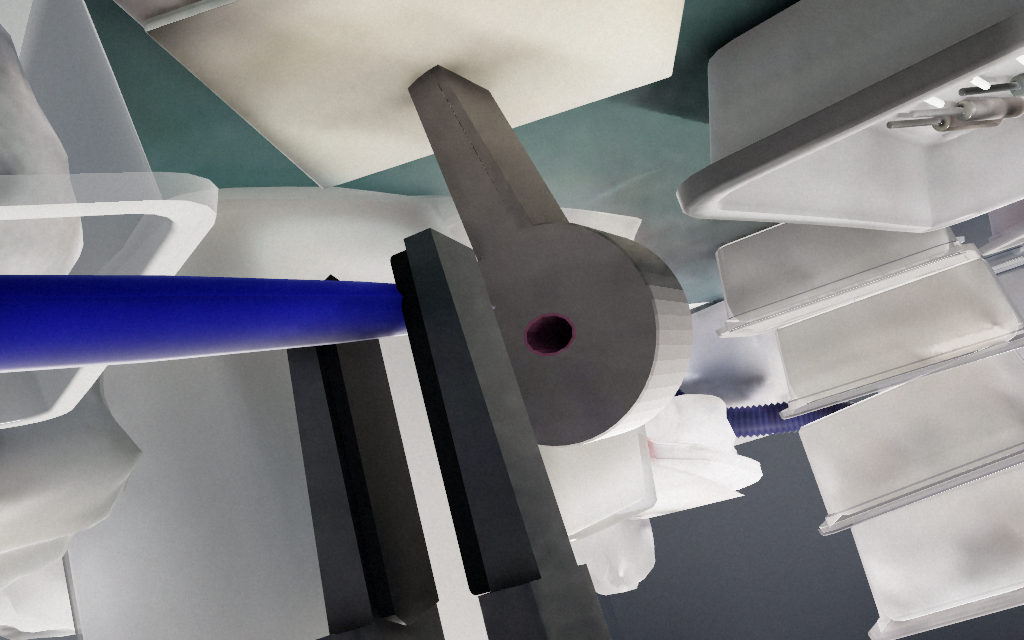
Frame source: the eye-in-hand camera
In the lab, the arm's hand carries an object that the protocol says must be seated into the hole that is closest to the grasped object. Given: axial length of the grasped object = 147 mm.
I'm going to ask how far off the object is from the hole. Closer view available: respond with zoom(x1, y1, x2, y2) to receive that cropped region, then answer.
zoom(460, 230, 620, 390)
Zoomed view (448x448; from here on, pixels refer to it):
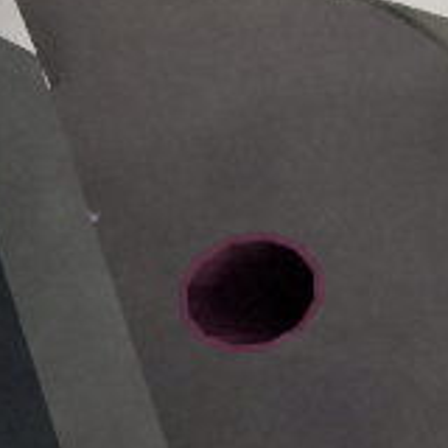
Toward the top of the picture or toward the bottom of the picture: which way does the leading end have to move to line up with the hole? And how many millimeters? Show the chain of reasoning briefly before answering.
Leading end at (94, 217), hole at (249, 292)
Gap along the axis ≈ 25.0 mm
Pushed straight in, it lands at (252, 226)
Its miss has a component of 66.1 px toward the top of the picture
Scale that way ≈ 13.43 px/mm
Offset = 66.1 / 13.43 = 4.9 mm
Final answer: Down, 4.9 mm
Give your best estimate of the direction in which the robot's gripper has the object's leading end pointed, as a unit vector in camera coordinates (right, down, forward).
[0.33, -0.03, 0.94]
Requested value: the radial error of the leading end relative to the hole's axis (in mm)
4.9 mm
